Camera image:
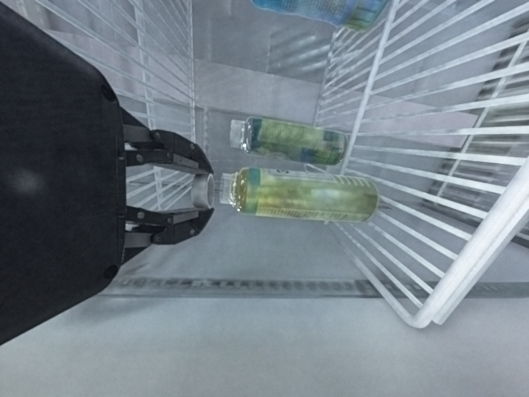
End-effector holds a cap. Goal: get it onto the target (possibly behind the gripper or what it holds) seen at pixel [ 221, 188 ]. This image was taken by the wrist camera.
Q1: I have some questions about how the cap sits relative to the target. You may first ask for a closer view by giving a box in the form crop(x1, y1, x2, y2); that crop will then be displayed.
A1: crop(160, 140, 260, 240)
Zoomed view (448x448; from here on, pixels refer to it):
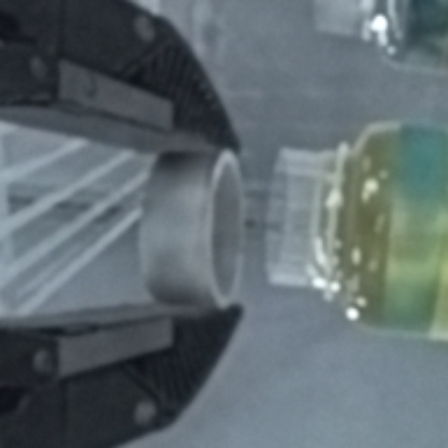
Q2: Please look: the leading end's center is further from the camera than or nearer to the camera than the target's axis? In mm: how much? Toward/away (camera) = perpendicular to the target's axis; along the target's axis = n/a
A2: Can't tell exactly from this view: somewhere between 8.0 mm nearer and 10.0 mm further. I'd look again from closer, or from another side.
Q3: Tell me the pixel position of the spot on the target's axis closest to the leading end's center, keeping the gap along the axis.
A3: [227, 211]
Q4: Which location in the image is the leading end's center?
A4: [228, 229]
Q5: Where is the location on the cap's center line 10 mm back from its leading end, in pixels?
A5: [187, 228]
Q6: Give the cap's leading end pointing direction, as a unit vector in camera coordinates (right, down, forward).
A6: [0.99, 0.03, 0.13]
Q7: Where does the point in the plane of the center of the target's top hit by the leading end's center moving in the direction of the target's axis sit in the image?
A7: [277, 234]
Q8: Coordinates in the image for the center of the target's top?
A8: [277, 215]
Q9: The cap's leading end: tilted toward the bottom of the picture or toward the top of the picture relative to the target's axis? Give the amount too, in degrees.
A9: 3.4 deg up
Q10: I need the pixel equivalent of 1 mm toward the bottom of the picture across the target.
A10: 4.0
